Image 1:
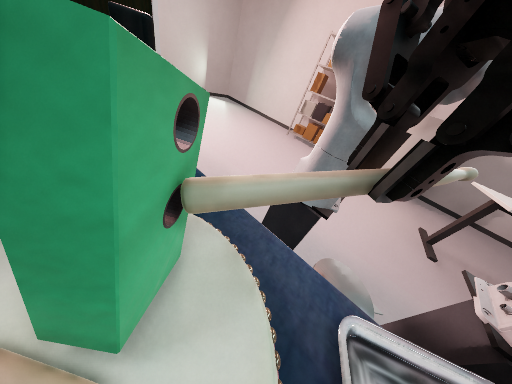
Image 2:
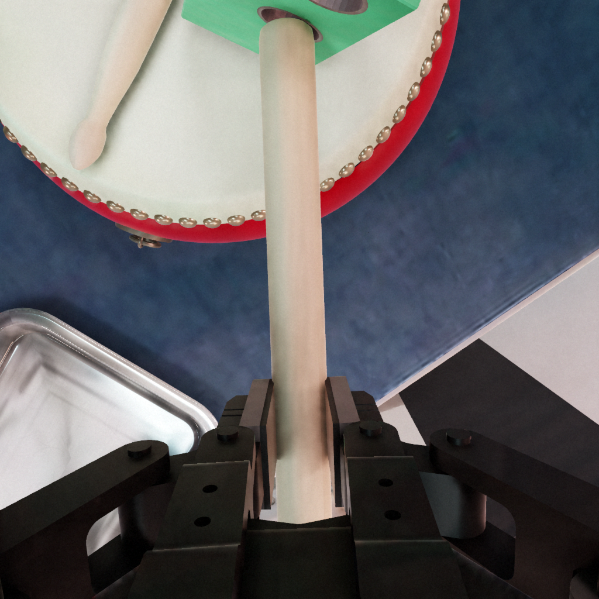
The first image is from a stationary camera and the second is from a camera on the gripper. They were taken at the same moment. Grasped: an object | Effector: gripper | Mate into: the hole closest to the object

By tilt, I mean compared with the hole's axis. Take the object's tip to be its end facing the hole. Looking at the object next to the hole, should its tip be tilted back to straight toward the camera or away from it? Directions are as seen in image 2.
Its tip should be tilted back toward the camera.

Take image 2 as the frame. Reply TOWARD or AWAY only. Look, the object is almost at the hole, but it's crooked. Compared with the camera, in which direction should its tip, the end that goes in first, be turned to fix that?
TOWARD

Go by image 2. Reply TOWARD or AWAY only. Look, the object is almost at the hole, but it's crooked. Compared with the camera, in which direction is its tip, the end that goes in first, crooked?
AWAY

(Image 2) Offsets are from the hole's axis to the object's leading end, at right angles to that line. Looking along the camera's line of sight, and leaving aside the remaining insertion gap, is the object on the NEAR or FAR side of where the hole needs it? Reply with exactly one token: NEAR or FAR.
NEAR

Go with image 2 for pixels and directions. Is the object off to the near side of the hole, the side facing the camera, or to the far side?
near

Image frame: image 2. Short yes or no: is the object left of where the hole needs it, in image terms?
Yes

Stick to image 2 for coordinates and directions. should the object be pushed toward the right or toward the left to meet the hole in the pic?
toward the right

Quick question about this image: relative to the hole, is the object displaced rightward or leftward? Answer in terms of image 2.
It's displaced leftward.

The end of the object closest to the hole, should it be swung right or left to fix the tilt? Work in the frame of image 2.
It should be swung right.

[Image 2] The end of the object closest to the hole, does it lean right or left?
It leans left.

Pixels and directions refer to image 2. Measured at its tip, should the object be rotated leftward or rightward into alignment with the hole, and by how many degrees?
Rightward, 21°
